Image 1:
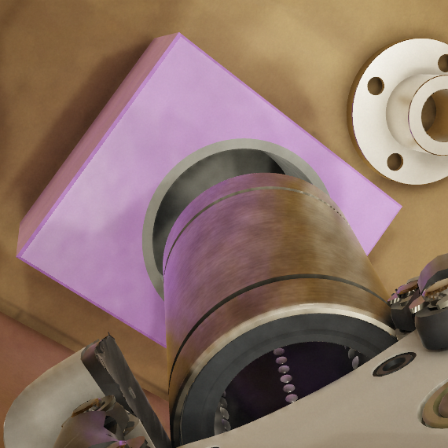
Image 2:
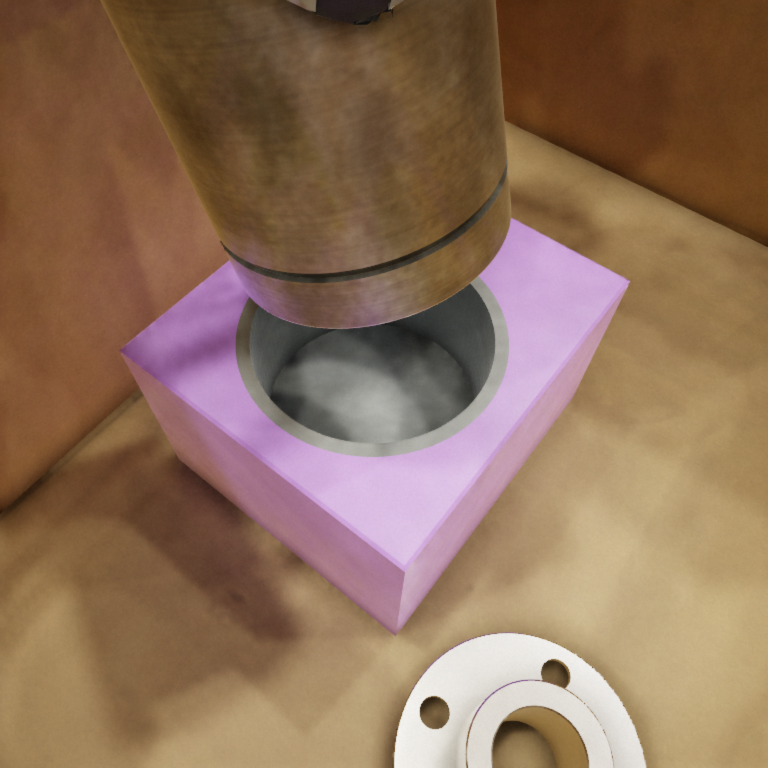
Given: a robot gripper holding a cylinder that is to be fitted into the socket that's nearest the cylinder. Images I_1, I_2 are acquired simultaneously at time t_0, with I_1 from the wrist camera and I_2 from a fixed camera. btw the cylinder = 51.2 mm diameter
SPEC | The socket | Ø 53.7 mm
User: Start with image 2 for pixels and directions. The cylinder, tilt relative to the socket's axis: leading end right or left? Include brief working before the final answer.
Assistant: Leading end at (370,229)
30 mm back along its center line: (326,70)
If it were straight, that would be at (370,80)
The difference has a component of 44.7 px left
At about 6.75 px/mm, that's 44.7 / 6.75 = 6.6 mm
Its rear end leans asin(6.6 / 30) = 13° that way, so its leading end points right
Answer: right

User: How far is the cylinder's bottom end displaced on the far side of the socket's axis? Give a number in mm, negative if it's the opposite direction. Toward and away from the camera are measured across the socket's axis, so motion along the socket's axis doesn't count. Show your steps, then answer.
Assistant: Image 2: leading end at (370,229), socket at (372,333)
Image 1: leading end at (260,262), socket at (242,238)
Let g be the gap along the axis, d the offset away from image 2's camera, and s the offset to the right in image 2
s ≈ -0.6 mm
In image 2 it looks 19.3 mm out along the axis: 0.59 g + 0.81 d = 19.3
In image 1 it looks 7.7 mm out along the axis: 0.3 g - 0.69 d - 0.66 s = 7.7
Solving: g = 29.6 mm, d = 2.3 mm
Answer: 2.3

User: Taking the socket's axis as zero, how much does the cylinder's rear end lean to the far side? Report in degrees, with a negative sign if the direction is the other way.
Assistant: 7

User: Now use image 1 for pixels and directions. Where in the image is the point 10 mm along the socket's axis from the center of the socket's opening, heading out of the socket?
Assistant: (250,244)

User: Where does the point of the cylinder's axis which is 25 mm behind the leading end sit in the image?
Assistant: (273,307)

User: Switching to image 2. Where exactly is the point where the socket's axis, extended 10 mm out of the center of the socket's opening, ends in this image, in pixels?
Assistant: (373,305)

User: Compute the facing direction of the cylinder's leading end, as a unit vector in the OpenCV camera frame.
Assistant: [0.21, 0.62, 0.76]

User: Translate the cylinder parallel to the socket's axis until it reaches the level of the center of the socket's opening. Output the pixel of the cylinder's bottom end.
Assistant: (370,325)

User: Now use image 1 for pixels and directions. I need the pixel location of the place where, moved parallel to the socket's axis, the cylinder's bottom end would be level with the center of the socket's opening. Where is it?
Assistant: (235,240)
